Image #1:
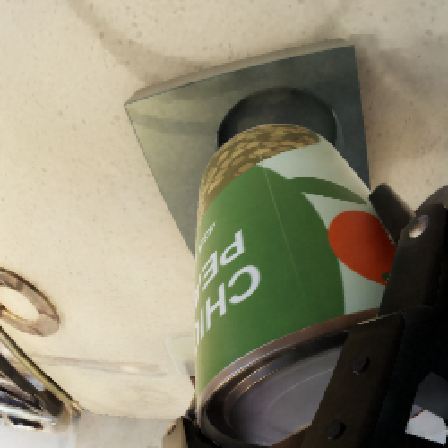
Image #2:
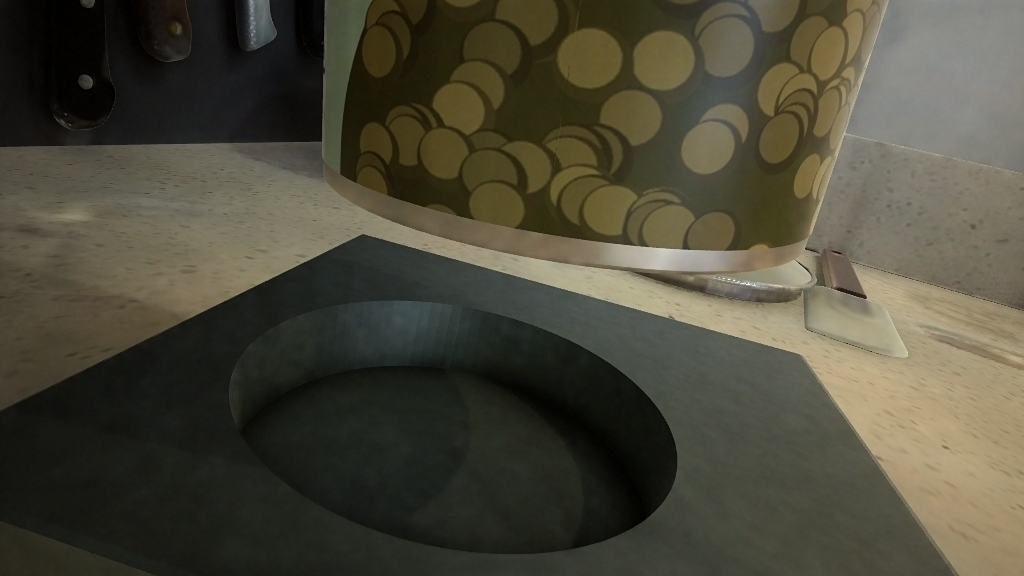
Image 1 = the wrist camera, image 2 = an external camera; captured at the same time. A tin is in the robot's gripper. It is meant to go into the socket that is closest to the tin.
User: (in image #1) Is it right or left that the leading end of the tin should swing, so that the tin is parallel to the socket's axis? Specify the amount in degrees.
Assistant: 4 degrees right

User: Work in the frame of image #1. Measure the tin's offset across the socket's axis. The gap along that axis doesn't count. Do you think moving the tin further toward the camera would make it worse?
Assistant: No

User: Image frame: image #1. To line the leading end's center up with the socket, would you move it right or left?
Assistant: Right

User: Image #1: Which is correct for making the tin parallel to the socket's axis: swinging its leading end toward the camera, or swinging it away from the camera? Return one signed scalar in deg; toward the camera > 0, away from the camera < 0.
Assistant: 3

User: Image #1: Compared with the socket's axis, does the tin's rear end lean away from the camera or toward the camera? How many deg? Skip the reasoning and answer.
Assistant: 3 degrees toward
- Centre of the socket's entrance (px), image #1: (280, 149)
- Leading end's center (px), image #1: (275, 195)
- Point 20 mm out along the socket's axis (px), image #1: (284, 166)
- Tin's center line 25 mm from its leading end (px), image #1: (284, 223)
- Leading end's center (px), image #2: (561, 193)
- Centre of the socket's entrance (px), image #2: (465, 388)
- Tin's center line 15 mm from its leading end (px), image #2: (577, 98)
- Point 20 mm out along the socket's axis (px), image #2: (489, 283)
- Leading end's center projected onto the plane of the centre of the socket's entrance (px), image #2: (511, 386)
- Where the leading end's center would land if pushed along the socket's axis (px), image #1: (269, 160)

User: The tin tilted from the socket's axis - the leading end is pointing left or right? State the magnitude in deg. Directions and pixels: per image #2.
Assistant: 5 degrees right

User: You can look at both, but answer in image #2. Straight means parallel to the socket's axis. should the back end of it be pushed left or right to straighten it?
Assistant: right
